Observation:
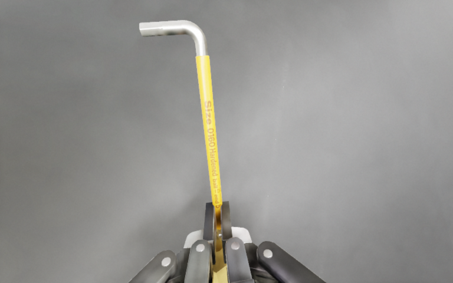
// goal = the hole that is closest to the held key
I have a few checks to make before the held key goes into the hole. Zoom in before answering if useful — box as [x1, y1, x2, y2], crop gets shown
[170, 180, 270, 280]
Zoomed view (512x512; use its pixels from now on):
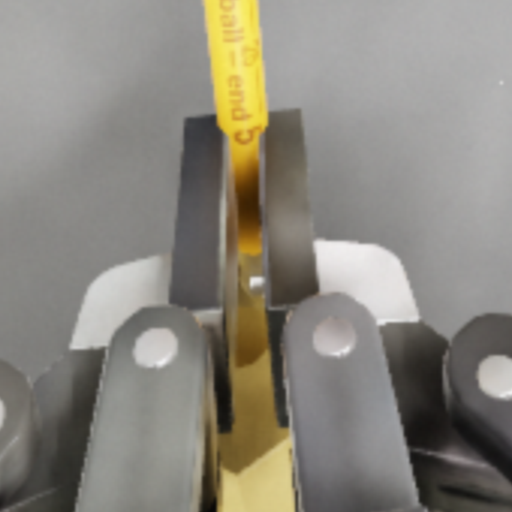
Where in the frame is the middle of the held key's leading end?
(259, 285)
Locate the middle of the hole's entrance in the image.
(238, 336)
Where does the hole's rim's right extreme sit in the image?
(271, 326)
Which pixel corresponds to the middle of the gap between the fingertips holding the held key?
(247, 158)
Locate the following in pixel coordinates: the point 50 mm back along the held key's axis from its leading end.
(233, 44)
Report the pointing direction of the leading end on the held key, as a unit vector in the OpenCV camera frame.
[0.06, 0.92, 0.39]
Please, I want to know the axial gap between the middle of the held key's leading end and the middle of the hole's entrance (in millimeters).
1.2 mm
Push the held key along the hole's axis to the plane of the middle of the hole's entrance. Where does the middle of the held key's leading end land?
(260, 291)
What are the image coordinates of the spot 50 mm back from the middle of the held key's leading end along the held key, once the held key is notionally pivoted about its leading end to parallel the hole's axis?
(208, 43)
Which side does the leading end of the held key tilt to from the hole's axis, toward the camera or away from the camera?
away
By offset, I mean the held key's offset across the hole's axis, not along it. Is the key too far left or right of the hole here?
right
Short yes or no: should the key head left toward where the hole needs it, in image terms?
Yes
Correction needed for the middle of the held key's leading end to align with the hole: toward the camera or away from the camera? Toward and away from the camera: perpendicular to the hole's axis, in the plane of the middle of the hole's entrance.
toward
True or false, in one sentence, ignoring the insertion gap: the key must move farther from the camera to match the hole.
False, it must not move farther from the camera.
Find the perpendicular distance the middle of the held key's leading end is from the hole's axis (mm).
8.8 mm
